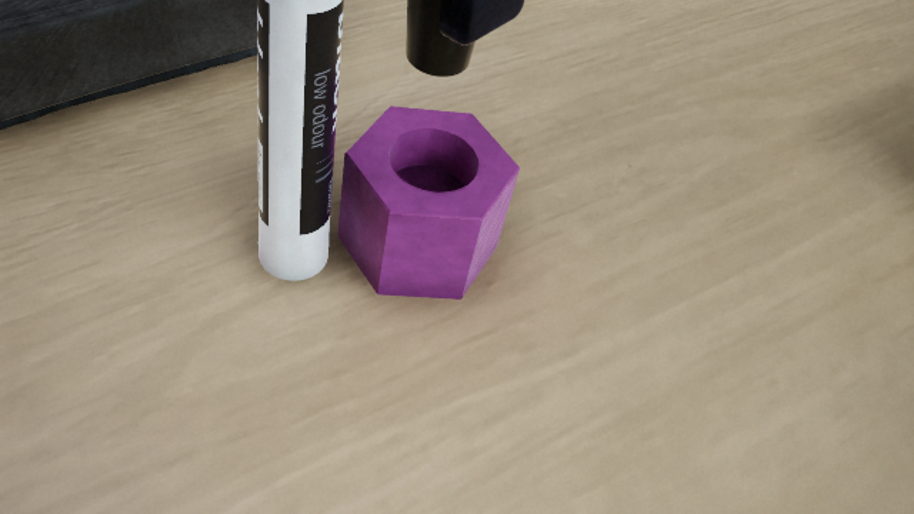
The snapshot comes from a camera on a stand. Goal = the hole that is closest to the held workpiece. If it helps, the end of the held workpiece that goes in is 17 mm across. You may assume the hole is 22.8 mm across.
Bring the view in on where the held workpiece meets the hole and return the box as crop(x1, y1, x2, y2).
crop(320, 10, 560, 250)
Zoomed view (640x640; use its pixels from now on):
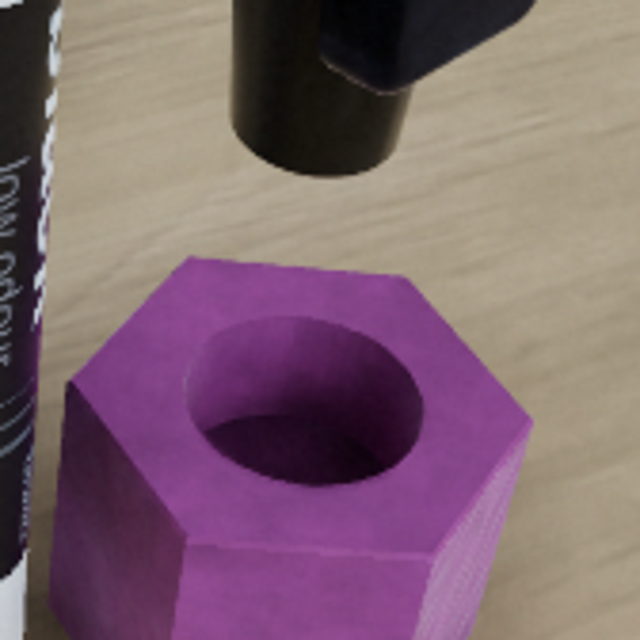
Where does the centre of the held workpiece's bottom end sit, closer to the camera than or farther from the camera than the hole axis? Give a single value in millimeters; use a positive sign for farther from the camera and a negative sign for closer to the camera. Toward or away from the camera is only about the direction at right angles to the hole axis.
7
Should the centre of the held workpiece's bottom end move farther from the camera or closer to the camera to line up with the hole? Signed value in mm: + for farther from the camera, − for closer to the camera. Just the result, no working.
-7
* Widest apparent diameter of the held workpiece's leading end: 174 px
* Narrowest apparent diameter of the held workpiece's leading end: 106 px
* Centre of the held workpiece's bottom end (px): (314, 125)
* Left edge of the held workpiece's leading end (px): (228, 108)
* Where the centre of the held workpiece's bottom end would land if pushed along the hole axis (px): (276, 342)
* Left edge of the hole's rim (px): (183, 375)
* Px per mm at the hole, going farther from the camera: 7.3
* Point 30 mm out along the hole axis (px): (354, 140)
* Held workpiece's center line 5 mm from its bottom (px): (322, 77)
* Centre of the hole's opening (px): (304, 398)
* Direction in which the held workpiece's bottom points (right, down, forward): [-0.15, 0.64, 0.76]
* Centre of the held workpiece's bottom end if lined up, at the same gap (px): (346, 181)
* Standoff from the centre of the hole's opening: 26 mm
